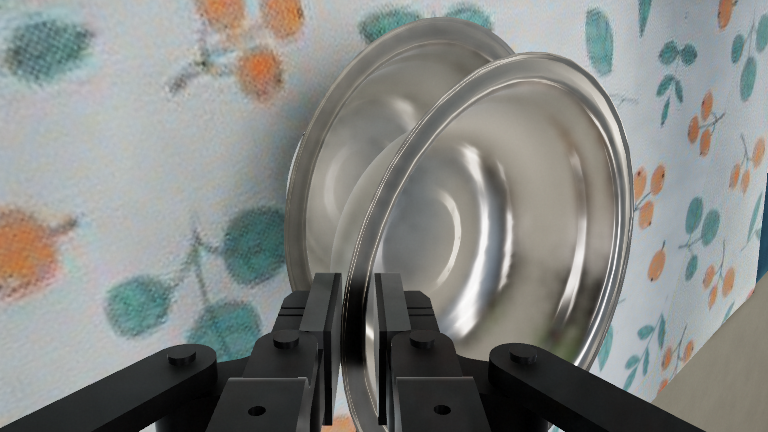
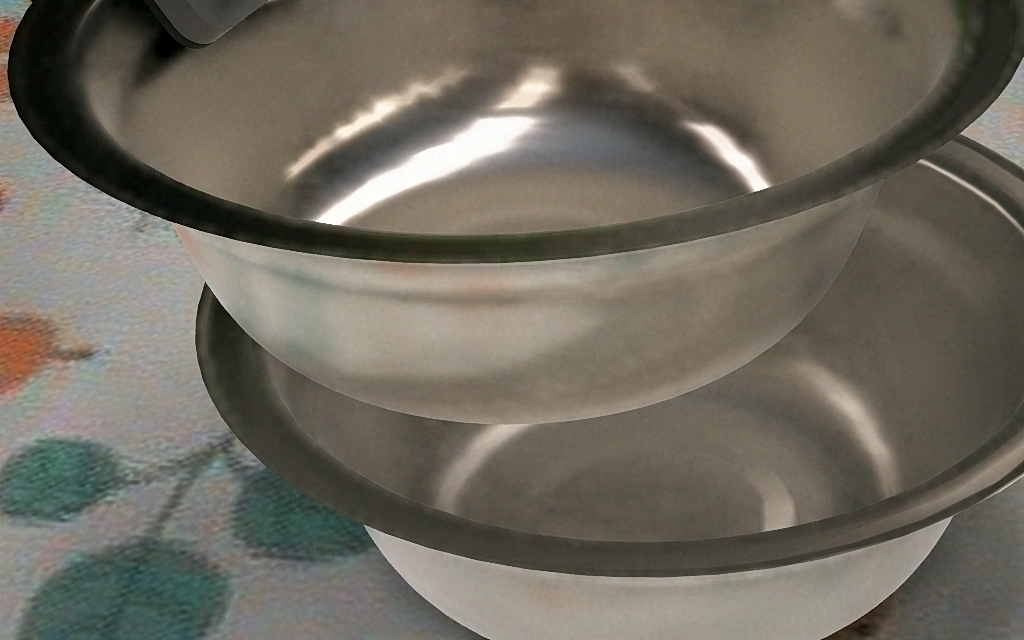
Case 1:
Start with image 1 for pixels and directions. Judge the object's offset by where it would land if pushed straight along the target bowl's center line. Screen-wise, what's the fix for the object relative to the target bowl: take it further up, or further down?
Take it further up on the screen.
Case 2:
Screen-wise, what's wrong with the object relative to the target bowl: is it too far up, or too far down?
It's too far down on the screen.
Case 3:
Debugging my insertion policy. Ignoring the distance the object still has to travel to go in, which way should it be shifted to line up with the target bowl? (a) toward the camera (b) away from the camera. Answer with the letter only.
b
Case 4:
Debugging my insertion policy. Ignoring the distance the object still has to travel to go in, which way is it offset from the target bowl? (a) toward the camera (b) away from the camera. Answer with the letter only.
a
